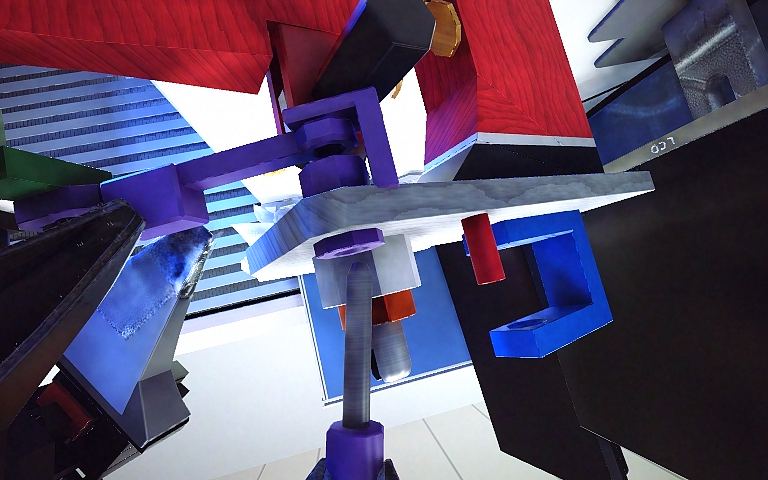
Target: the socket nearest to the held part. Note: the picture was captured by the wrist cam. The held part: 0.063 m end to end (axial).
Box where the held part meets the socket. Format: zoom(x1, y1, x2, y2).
zoom(270, 210, 440, 380)
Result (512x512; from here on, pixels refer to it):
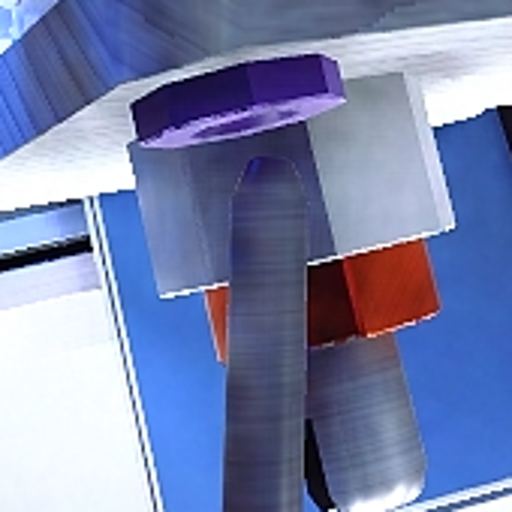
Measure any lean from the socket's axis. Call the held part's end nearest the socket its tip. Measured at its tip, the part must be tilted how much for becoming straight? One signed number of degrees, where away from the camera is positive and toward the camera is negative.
-3.5°
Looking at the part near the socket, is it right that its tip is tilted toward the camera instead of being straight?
No
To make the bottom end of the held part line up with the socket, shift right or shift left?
Left
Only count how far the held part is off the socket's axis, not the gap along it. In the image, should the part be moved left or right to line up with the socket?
Left
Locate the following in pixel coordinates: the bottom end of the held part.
[270, 158]
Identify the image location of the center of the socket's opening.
[244, 124]
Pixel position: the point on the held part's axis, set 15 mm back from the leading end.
[266, 327]
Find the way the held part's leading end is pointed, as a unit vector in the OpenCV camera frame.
[0.01, -0.98, 0.20]
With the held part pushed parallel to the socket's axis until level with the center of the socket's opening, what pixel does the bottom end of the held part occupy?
[261, 120]
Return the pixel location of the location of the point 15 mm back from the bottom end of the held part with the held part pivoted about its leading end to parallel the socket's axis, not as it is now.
[308, 322]
